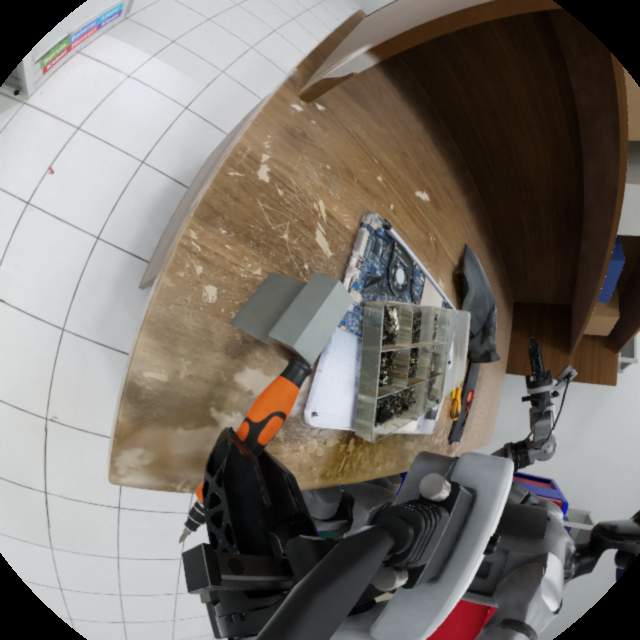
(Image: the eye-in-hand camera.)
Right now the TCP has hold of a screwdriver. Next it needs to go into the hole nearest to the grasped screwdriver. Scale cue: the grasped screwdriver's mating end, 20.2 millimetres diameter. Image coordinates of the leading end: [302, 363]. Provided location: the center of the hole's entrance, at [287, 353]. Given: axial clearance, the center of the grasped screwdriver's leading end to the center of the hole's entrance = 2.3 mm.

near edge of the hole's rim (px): [289, 349]
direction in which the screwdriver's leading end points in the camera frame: [0.52, -0.75, 0.40]
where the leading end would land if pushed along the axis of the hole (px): [304, 359]
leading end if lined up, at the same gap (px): [285, 356]
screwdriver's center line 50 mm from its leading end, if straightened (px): [254, 435]
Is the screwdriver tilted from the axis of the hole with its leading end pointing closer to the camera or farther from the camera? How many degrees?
closer, 1°
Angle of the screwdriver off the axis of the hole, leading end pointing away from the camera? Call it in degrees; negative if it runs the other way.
-1
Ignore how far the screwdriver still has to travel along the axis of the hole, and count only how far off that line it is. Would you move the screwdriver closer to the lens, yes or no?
No
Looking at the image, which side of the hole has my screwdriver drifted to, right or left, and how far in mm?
Right, 11 mm
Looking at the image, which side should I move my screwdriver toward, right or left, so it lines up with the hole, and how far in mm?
Left, 11 mm
